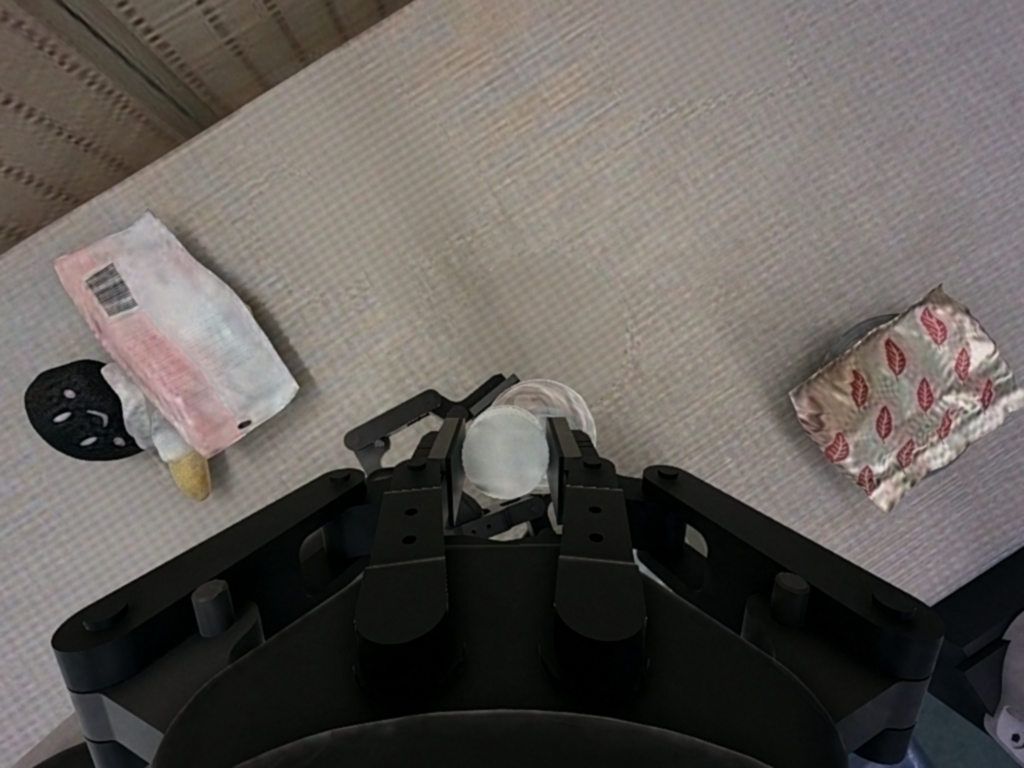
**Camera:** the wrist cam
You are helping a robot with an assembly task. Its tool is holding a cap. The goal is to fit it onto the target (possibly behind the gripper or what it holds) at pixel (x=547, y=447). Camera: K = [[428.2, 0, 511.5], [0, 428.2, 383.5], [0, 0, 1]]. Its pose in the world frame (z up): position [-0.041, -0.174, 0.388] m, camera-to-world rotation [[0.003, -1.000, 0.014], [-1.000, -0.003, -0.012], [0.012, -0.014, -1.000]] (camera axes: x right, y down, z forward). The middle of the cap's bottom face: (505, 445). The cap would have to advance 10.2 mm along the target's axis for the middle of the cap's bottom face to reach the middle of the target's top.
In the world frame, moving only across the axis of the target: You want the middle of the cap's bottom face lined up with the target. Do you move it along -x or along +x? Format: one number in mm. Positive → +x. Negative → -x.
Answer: -2.0
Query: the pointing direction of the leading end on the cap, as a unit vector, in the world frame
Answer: [0.10, -0.02, -0.99]
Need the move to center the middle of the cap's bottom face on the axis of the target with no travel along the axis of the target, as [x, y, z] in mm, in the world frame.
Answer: [-2.0, -16.5, 0.0]
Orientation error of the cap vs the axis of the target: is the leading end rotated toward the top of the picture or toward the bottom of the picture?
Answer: up
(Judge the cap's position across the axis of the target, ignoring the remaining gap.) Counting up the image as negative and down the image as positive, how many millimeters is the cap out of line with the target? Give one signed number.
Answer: -2.1 mm
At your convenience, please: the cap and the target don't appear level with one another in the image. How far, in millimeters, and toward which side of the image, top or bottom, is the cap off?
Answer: Toward the top, 2.1 mm
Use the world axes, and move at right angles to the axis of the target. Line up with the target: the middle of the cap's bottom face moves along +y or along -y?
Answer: -y
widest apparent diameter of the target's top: 63 px
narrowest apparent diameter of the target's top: 62 px
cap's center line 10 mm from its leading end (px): (505, 452)
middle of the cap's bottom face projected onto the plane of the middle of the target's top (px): (505, 442)
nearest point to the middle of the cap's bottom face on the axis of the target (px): (549, 451)
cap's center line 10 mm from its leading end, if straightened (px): (505, 449)
